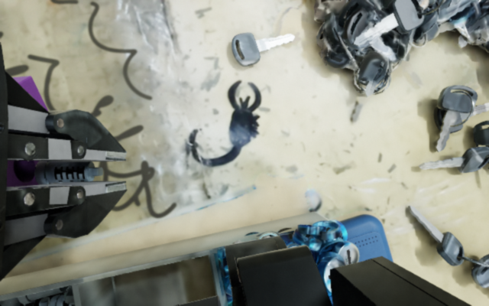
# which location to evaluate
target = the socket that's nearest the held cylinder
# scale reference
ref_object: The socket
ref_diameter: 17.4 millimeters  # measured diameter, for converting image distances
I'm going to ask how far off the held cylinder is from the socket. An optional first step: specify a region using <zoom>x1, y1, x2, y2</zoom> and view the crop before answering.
<zoom>0, 100, 170, 270</zoom>
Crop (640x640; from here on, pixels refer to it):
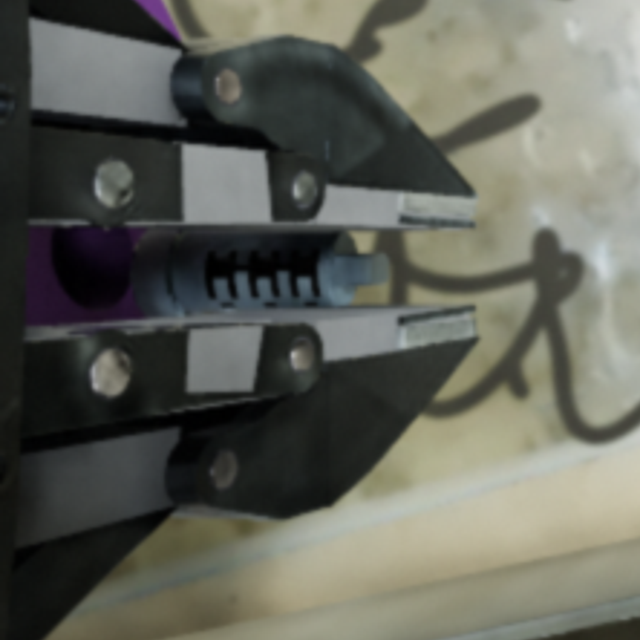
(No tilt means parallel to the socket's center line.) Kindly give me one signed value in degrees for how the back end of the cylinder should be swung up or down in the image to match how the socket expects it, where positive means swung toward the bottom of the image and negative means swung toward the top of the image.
-6.8°
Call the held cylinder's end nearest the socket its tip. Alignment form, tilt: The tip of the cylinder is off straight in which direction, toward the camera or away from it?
The tip is off straight by 5.1° toward the camera.
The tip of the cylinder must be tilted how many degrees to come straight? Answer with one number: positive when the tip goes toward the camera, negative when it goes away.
-5.1°
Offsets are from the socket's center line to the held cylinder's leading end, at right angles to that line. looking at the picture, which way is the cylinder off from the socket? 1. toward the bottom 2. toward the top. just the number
1
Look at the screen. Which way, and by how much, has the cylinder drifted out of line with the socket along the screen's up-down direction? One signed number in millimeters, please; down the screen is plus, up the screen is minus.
+3.8 mm
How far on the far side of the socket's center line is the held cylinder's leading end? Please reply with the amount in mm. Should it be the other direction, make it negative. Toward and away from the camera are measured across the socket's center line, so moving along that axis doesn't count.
-4.2
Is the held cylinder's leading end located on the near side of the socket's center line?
Yes
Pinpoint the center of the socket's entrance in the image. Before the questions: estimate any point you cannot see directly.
[94, 254]
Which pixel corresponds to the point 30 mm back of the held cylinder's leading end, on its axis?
[373, 269]
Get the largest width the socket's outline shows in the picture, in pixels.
114 px
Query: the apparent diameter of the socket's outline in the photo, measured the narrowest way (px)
82 px
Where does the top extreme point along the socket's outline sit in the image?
[86, 197]
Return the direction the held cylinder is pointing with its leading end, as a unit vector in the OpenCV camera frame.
[-0.99, 0.00, -0.17]
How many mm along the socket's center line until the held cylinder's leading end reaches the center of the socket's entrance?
11.3 mm
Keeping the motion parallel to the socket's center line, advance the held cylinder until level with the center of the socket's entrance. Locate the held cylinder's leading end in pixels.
[78, 281]
